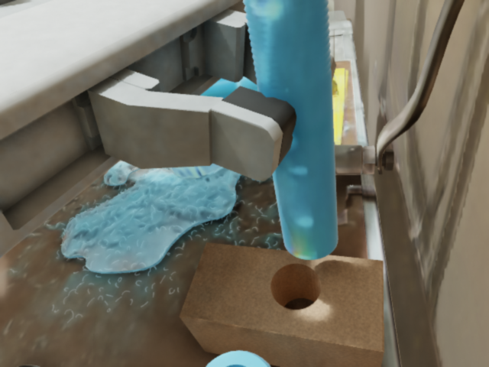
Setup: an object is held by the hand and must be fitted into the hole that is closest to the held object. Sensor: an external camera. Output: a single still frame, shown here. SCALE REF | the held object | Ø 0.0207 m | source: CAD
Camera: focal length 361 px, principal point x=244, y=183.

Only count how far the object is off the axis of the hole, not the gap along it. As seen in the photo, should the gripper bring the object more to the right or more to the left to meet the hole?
It should bring it more to the left.

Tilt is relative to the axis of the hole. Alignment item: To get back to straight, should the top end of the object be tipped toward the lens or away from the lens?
The top end should be tipped 8° toward the lens.

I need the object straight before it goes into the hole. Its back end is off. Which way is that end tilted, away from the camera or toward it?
Away from the camera.

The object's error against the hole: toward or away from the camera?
Away
